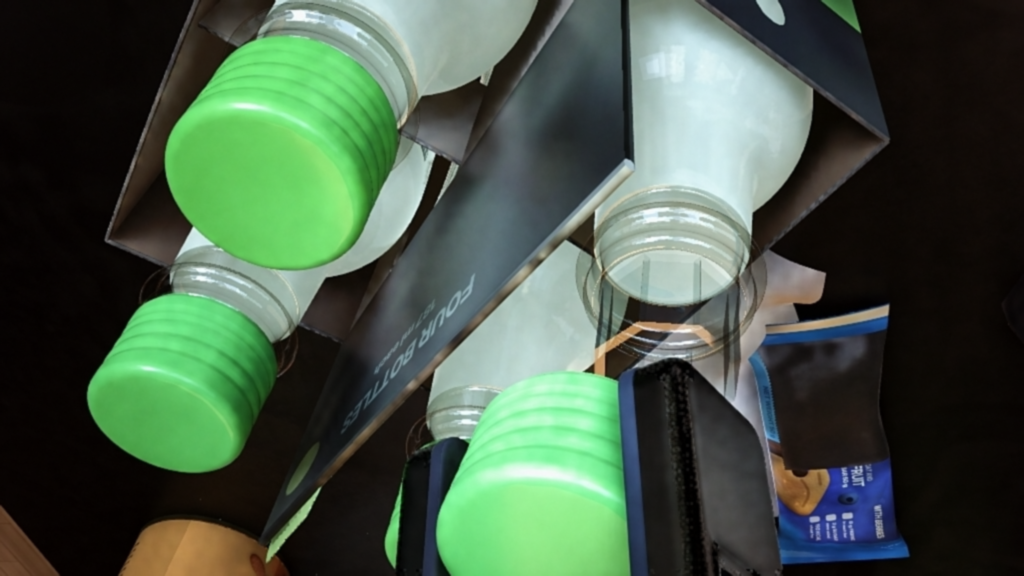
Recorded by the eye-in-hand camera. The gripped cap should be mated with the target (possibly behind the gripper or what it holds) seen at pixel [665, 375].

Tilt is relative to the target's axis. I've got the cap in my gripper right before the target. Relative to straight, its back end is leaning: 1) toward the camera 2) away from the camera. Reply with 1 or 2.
1

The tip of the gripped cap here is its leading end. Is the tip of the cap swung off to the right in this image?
Yes.

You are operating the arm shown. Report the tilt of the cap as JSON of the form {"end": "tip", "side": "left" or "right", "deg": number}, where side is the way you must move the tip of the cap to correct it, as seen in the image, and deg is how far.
{"end": "tip", "side": "left", "deg": 6}

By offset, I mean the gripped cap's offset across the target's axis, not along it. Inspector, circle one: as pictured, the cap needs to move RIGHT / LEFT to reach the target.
Right

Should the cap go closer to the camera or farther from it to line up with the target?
Farther

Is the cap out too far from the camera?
No

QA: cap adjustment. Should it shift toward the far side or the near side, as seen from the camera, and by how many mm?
Far side, 5 mm
